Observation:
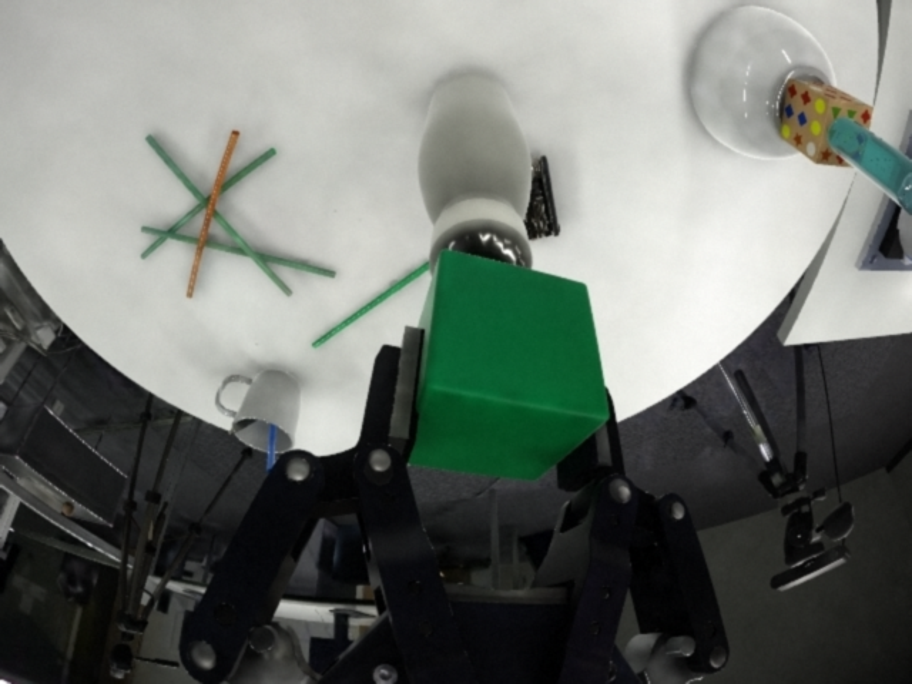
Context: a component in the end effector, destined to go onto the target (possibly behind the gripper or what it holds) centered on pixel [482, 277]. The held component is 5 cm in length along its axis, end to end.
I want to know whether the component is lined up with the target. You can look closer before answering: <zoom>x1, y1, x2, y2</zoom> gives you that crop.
<zoom>230, 140, 600, 510</zoom>
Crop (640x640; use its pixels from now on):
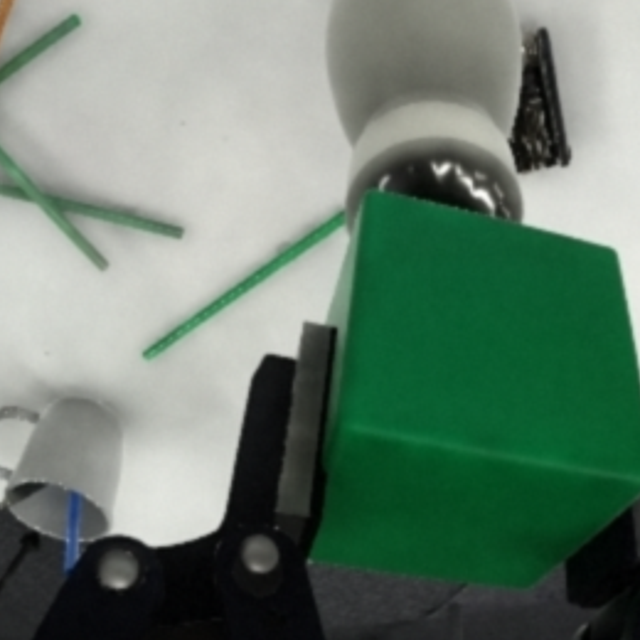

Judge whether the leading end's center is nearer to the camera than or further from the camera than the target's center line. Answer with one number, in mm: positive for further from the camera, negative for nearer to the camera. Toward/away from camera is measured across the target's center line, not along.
-2.9

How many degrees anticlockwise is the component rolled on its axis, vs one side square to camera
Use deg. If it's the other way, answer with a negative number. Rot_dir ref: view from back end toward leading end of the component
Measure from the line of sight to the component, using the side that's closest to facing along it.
-18

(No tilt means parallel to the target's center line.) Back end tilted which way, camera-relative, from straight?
Away from the camera.

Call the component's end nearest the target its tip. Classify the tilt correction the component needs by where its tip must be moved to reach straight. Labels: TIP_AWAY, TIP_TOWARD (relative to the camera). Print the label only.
TIP_AWAY
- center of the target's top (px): [436, 238]
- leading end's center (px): [456, 301]
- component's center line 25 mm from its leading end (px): [456, 403]
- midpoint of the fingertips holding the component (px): [456, 369]
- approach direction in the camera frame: [0.01, -0.72, 0.70]
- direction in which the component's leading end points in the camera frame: [0.05, -0.79, 0.61]
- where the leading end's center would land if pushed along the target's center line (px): [450, 227]
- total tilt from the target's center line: 7 degrees
